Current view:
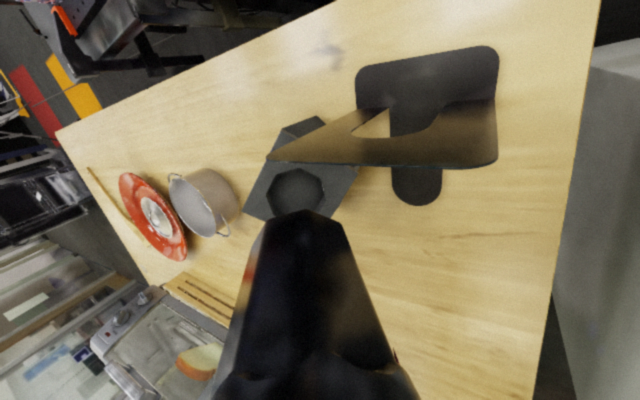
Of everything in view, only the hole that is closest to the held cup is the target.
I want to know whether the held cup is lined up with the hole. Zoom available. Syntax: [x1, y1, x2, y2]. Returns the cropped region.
[130, 50, 480, 400]
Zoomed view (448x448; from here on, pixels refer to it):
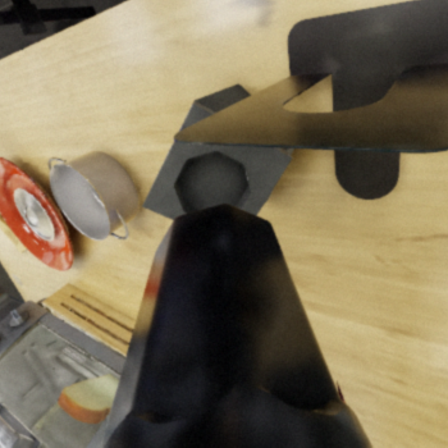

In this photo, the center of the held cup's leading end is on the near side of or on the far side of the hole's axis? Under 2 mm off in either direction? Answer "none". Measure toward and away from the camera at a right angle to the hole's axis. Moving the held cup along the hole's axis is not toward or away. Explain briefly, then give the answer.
Leading end at (219, 253), hole at (213, 188)
Gap along the axis ≈ 105.6 mm
Pushed straight in, it lands at (214, 177)
Its miss has a component of 10.7 px to the near side
Scale that way ≈ 1.24 px/mm
Offset = 10.7 / 1.24 = 8.6 mm
Final answer: Near side

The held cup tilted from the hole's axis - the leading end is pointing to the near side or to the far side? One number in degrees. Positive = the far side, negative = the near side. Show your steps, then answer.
Leading end at (219, 253)
50 mm back along its center line: (225, 360)
If it were straight, that would be at (224, 340)
The difference has a component of 22.8 px to the far side
At about 2.38 px/mm, that's 22.8 / 2.38 = 9.6 mm
Its rear end leans asin(9.6 / 50) = 11° that way, so its leading end points to the near side
Final answer: -11

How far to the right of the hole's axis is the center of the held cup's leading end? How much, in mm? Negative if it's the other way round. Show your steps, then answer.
Leading end at (219, 253), hole at (213, 188)
Gap along the axis ≈ 105.6 mm
Pushed straight in, it lands at (214, 177)
Its miss has a component of 2.0 px right
Scale that way ≈ 1.32 px/mm
Offset = 2.0 / 1.32 = 1.5 mm
Final answer: +1.5
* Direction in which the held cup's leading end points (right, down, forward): [-0.10, -0.54, 0.84]
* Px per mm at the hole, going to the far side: 1.2
